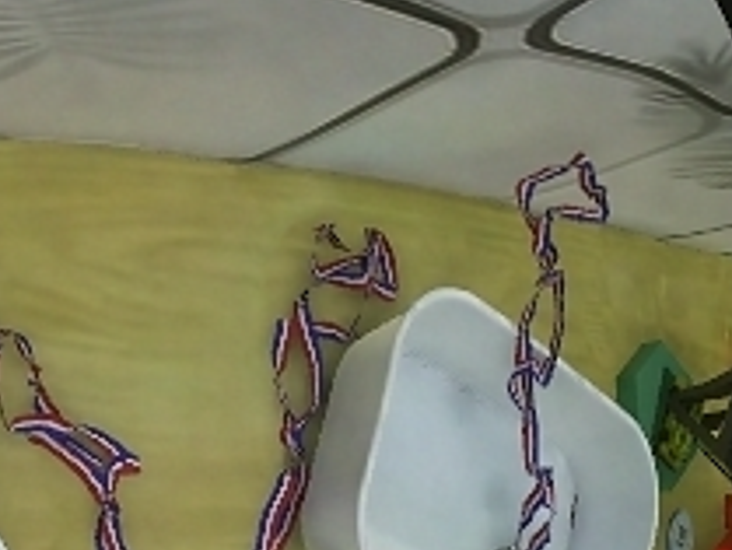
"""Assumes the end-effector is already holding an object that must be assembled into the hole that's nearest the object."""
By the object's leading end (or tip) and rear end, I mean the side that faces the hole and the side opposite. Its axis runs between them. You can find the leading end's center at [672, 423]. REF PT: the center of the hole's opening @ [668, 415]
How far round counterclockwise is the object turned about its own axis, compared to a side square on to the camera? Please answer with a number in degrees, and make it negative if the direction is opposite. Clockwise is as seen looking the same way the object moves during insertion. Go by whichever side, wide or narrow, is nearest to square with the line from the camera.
-22

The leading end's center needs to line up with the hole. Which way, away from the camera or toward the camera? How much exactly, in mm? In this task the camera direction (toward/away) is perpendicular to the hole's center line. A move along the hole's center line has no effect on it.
Hard to tell from this view: somewhere between 13.0 mm toward and 10.0 mm away. A closer look or another angle would help.
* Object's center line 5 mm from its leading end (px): [677, 424]
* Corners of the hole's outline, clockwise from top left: [663, 362], [686, 391], [672, 468], [649, 440]

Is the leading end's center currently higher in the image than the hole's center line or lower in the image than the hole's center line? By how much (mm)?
Can't tell exactly from this view: somewhere between 1.0 mm higher and 9.0 mm lower. A closer look or another angle would help.
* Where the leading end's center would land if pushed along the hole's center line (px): [667, 423]

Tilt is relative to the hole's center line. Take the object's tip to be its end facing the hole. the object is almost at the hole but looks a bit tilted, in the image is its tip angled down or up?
its tip is angled up.

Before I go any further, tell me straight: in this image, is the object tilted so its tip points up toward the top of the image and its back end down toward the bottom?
Yes
